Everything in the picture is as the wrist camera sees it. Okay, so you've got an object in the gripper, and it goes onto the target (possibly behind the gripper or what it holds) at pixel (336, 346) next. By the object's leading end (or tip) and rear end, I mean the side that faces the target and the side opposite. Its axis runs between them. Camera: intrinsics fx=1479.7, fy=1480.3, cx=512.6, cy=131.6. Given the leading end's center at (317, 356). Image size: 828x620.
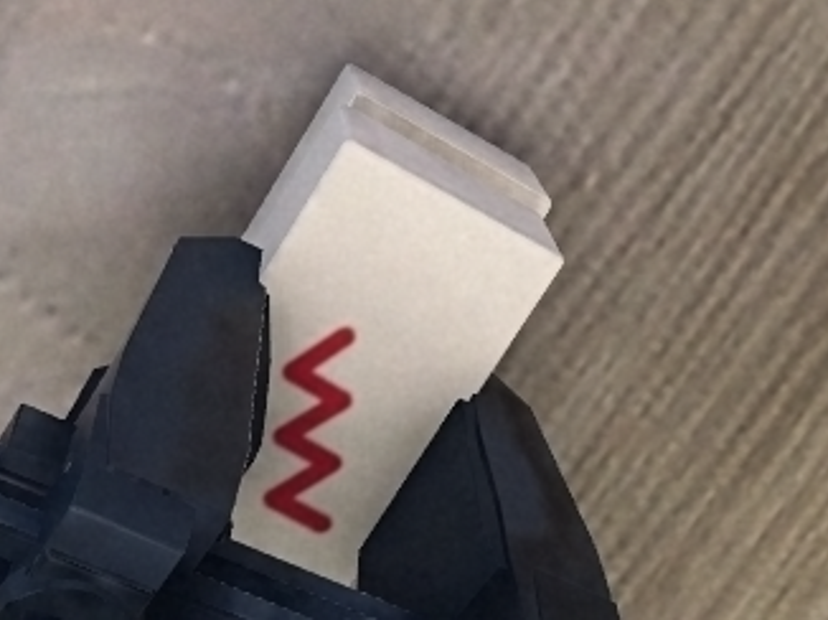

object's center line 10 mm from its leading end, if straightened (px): (322, 393)
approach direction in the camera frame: [-0.19, -0.29, 0.94]
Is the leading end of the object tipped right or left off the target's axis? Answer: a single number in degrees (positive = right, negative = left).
+1.0
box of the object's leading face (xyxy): [91, 99, 544, 588]
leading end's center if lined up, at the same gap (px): (339, 360)
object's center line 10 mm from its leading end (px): (321, 394)
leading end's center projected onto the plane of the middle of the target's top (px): (314, 342)
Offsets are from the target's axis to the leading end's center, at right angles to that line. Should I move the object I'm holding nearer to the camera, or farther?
I should move it farther.
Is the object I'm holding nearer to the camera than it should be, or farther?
It's nearer than it should be.
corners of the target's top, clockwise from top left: (355, 88), (561, 201), (319, 579), (111, 491)
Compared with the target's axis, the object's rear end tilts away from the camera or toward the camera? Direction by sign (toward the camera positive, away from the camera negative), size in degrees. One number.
-0.6
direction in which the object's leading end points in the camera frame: [-0.17, -0.30, 0.94]
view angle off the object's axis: 26.3°
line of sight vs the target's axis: 25.5°
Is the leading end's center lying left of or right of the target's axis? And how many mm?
left, 2.6 mm
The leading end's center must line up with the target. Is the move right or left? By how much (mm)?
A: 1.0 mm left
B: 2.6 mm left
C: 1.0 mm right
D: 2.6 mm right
D
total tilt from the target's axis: 1.2°
